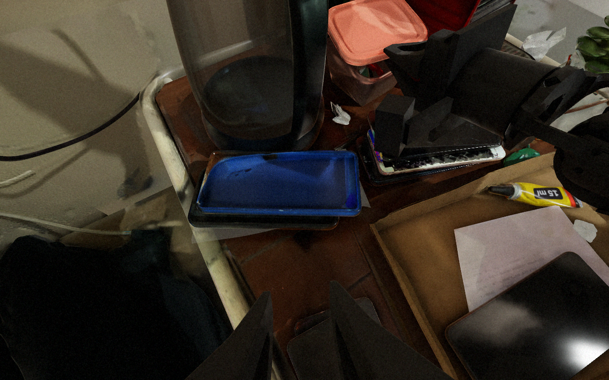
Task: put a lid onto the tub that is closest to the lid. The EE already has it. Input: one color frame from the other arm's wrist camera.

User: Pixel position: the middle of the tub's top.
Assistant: (370, 47)
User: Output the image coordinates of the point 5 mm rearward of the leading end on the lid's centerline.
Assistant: (373, 25)
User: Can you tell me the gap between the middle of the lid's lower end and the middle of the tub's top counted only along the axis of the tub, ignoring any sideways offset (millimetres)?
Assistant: 27.4 mm
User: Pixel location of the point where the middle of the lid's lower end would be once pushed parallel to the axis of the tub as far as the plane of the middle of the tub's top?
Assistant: (368, 50)
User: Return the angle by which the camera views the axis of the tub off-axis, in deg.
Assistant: 57.6°
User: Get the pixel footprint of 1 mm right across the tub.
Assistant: 0.8
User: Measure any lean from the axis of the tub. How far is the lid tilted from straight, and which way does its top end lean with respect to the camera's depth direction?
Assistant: 4.0 degrees, top end toward the camera
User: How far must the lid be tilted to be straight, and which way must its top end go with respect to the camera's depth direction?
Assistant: 4.0 degrees, top end away from the camera
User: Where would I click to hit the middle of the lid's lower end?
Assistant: (373, 29)
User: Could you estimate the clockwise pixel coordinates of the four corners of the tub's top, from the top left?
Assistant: (318, 42), (370, 17), (424, 51), (370, 82)
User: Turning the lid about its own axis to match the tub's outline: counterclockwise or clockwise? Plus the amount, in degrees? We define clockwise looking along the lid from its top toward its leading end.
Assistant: counterclockwise, 20.7°
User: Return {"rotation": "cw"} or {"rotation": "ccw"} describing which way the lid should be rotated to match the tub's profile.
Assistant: {"rotation": "ccw"}
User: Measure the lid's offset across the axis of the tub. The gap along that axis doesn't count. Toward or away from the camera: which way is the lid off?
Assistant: Toward the camera
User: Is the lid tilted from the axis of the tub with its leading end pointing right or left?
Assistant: right
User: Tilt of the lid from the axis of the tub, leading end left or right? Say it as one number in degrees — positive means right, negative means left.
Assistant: 4.8
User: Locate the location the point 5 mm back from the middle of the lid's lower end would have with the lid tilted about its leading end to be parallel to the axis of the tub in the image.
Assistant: (374, 25)
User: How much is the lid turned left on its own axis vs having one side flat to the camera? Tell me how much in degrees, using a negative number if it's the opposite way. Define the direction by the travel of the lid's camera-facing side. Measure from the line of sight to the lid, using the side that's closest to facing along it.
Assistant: -27.7
